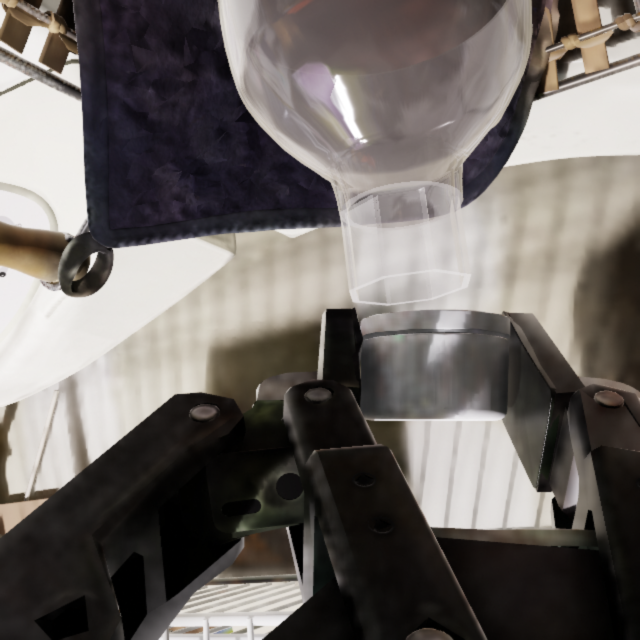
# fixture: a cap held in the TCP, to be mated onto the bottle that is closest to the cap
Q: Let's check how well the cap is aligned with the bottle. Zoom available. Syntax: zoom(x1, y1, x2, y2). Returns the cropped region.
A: zoom(270, 210, 530, 470)
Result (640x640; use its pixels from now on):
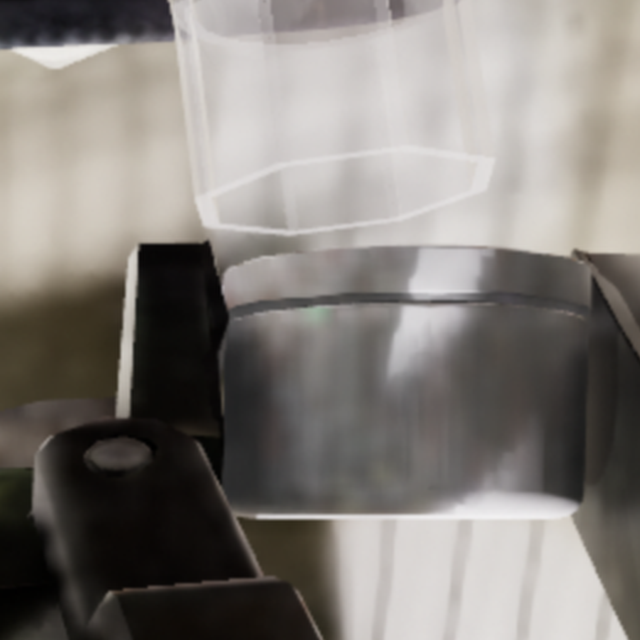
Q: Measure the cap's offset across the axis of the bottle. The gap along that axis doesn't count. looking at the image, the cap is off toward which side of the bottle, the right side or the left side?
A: the right side
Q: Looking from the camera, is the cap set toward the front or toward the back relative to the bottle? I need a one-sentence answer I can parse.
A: It is set toward the back.
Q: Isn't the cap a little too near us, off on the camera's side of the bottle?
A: No
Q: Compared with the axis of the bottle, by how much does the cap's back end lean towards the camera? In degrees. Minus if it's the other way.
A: -4
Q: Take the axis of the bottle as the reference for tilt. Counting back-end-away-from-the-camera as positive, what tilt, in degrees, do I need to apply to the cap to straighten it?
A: -4 degrees
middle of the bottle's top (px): [344, 195]
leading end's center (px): [403, 273]
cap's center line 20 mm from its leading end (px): [407, 509]
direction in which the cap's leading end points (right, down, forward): [0.00, -0.99, 0.14]
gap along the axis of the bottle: 6.7 mm
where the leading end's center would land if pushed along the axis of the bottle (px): [392, 197]
